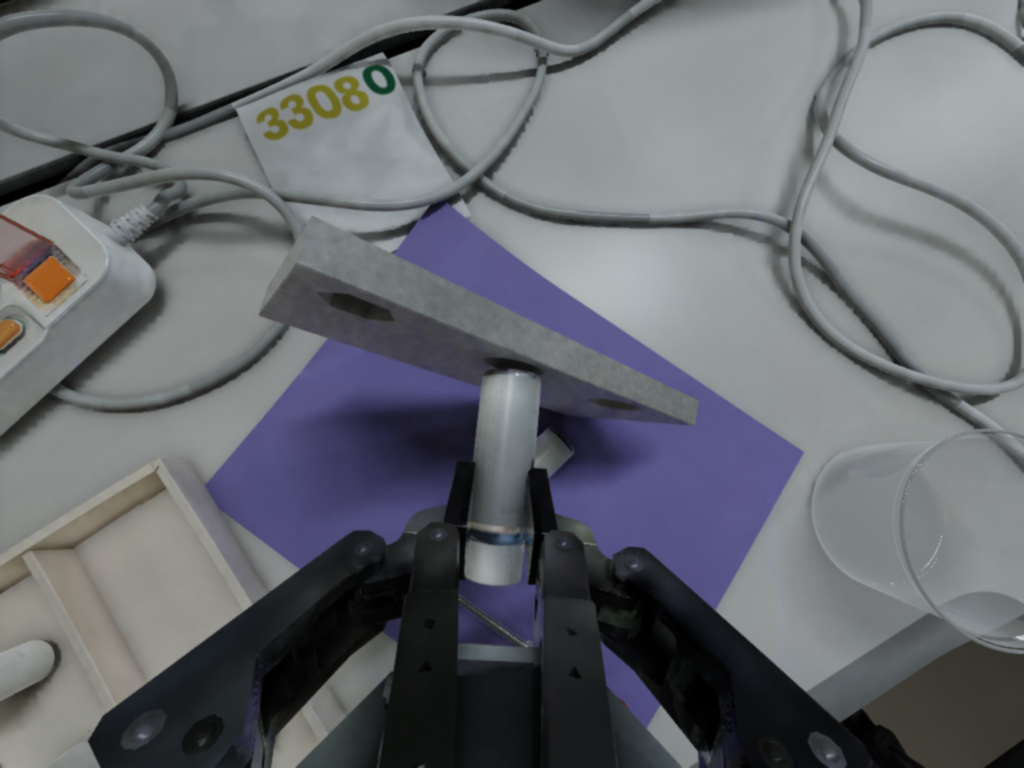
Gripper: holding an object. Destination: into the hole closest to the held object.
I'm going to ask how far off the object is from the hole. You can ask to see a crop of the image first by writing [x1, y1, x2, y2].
[340, 270, 660, 590]
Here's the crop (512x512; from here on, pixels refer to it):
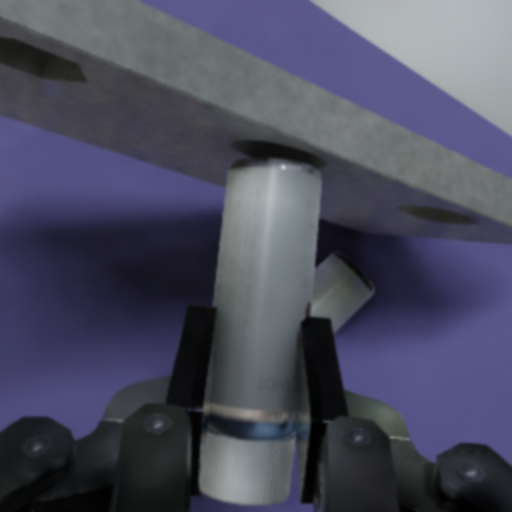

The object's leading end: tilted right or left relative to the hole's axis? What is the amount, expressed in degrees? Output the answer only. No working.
7° left

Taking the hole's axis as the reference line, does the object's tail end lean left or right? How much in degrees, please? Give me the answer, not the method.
7° right

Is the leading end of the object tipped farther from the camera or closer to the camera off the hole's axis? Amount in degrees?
1° farther
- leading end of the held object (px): [275, 166]
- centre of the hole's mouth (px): [278, 155]
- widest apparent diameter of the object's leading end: 92 px
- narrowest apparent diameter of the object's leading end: 19 px
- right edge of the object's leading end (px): [321, 171]
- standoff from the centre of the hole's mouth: 3.0 mm
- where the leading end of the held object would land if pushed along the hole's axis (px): [278, 155]
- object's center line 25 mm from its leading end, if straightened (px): [254, 263]
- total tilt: 7°
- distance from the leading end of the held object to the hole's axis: 0.6 mm
